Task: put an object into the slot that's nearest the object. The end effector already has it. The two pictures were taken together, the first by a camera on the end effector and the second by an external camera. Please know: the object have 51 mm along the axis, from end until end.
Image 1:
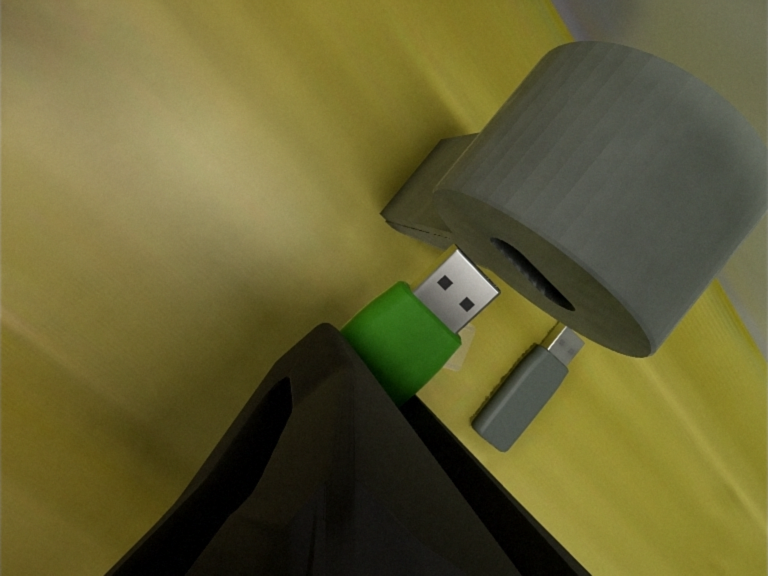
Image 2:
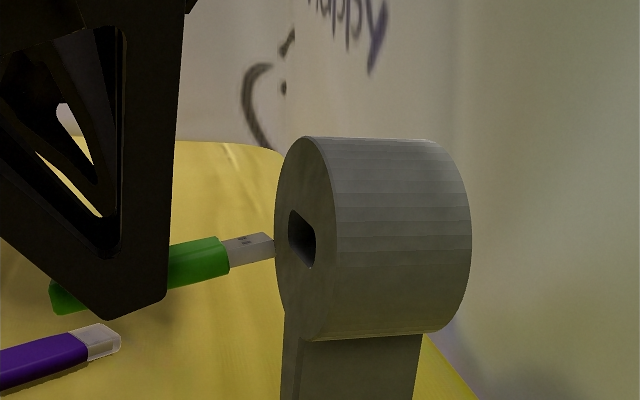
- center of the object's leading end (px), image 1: (478, 267)
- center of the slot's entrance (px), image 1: (532, 275)
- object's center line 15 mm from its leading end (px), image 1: (418, 323)
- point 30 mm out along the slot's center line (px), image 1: (427, 404)
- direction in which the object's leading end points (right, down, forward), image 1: [0.71, -0.68, -0.17]
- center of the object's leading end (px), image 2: (270, 243)
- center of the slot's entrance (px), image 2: (301, 237)
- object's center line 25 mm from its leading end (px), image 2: (166, 268)
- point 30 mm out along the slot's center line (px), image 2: (170, 240)
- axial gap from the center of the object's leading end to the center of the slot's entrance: 5.1 mm
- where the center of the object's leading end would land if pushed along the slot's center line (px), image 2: (290, 243)
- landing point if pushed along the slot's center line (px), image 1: (495, 245)

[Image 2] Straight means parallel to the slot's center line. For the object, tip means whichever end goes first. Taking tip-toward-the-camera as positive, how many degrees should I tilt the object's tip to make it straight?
-6 degrees

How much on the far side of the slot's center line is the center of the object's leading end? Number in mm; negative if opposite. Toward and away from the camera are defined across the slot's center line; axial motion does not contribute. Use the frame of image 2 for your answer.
8.3

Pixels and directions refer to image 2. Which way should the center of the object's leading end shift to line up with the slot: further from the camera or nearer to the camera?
nearer

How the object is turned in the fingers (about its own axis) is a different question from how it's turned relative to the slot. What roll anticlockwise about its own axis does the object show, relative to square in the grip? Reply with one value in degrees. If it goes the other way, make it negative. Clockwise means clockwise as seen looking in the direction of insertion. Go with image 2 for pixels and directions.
9

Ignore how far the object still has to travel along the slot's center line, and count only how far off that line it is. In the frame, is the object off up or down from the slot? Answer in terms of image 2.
down

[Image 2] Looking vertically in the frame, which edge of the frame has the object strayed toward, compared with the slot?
The bottom edge

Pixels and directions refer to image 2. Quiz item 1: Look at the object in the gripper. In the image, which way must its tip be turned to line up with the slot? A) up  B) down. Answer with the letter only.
B

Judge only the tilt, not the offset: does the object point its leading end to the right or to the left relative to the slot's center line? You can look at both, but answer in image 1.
right

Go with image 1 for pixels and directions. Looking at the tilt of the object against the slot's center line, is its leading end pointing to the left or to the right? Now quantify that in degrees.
8 degrees right

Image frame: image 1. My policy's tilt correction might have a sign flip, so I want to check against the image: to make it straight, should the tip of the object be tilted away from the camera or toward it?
The tip should be tilted away from the camera.

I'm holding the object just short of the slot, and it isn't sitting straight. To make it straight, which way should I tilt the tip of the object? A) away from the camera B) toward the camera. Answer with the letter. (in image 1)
A

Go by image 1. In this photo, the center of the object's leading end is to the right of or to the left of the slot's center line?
left

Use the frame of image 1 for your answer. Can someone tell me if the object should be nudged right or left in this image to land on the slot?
It should be nudged right.
